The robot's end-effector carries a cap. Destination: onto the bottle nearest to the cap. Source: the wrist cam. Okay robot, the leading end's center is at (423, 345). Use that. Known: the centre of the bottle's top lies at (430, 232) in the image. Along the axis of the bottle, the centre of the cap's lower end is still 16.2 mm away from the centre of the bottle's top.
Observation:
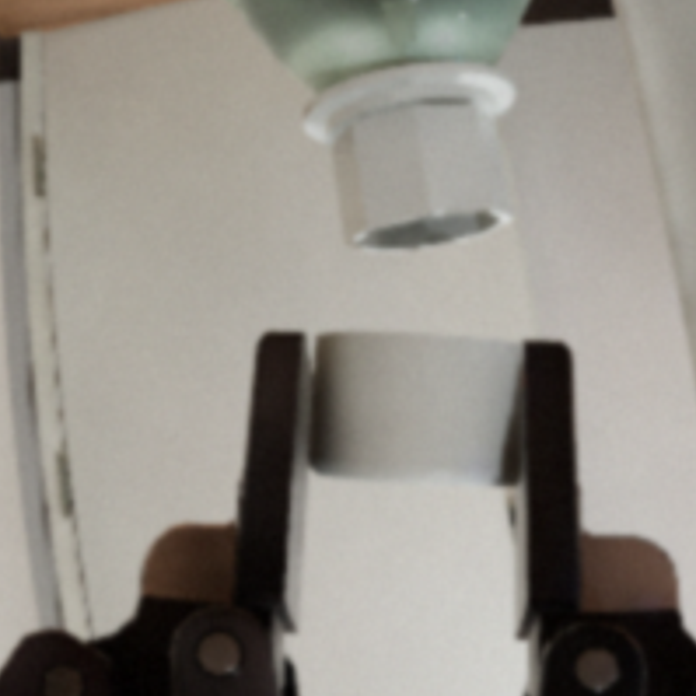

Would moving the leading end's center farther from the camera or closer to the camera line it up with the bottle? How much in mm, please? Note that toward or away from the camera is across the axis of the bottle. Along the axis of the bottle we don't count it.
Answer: Unclear from this view: somewhere between 1.0 mm closer and 10.0 mm farther. I'd look again from closer, or from another side.
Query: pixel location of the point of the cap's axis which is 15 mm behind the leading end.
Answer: (417, 452)
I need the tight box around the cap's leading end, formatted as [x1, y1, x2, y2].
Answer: [315, 331, 531, 355]
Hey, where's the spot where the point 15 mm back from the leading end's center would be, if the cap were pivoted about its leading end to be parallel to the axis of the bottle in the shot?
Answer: (440, 450)
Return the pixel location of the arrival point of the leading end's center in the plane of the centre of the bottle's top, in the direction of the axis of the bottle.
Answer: (406, 233)
